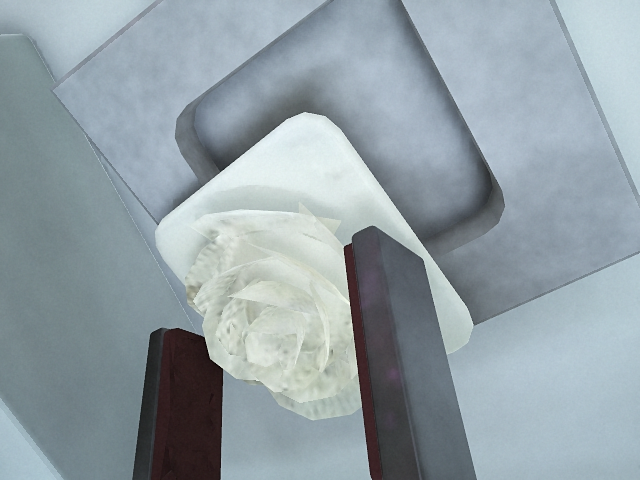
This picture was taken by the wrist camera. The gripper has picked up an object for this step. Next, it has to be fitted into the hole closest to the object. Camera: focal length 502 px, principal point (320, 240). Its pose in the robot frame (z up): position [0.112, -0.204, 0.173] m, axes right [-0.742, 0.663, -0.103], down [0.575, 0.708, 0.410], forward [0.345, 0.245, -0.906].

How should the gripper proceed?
Swing the object's tail end 10° right and 9° toward the camera, pivoting on its leading end. Twist it 4° clockwise, as seen from its tail end. Shift the object 23.5 mm toward the camera. Then push it straight in.

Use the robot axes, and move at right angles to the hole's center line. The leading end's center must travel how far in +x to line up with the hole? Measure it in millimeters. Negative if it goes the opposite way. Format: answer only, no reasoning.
-19.8

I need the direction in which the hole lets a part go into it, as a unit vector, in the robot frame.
[0.00, 0.00, -1.00]

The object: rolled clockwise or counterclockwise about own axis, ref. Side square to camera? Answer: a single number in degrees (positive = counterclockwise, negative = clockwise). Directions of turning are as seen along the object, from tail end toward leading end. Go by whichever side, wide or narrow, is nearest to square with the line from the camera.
-25

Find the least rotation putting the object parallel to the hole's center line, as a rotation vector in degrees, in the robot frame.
[-4, -13, 0]

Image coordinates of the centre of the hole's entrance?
(333, 173)

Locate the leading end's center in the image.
(301, 278)

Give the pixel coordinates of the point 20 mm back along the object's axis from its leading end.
(269, 330)

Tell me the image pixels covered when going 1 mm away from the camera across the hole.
3.9

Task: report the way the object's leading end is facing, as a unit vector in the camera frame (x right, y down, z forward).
[0.31, -0.48, 0.82]

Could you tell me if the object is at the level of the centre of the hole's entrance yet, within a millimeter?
no

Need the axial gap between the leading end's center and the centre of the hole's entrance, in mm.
13.7 mm

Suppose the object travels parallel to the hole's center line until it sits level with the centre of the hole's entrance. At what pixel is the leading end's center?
(308, 254)

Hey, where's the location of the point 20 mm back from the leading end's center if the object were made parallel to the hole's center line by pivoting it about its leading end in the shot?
(288, 324)

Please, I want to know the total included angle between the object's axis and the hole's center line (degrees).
13°
